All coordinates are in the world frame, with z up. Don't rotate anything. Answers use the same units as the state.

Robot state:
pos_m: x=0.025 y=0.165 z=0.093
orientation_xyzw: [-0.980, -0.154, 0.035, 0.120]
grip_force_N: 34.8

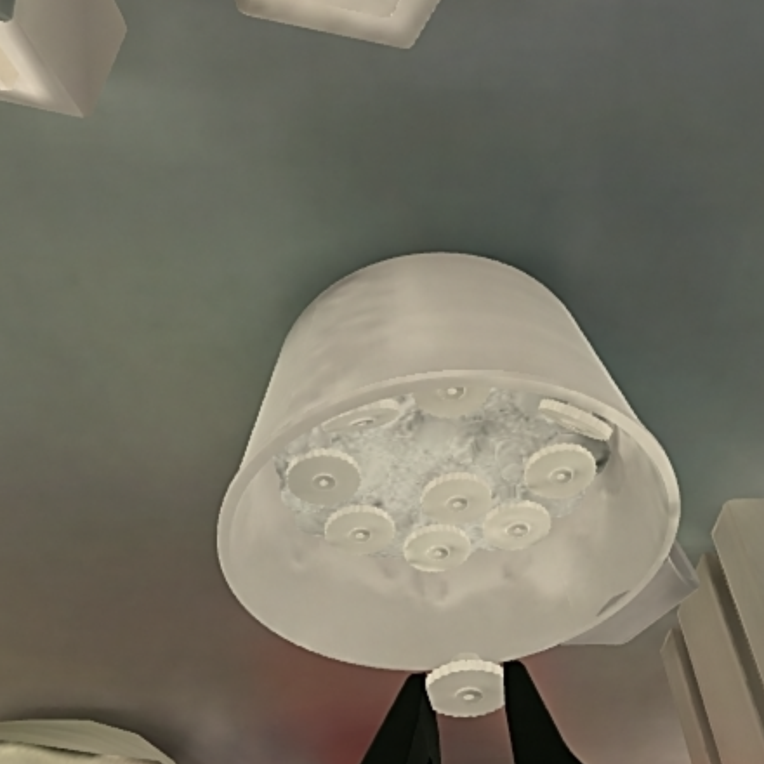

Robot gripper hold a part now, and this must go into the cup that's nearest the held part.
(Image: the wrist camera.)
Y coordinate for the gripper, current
0.165
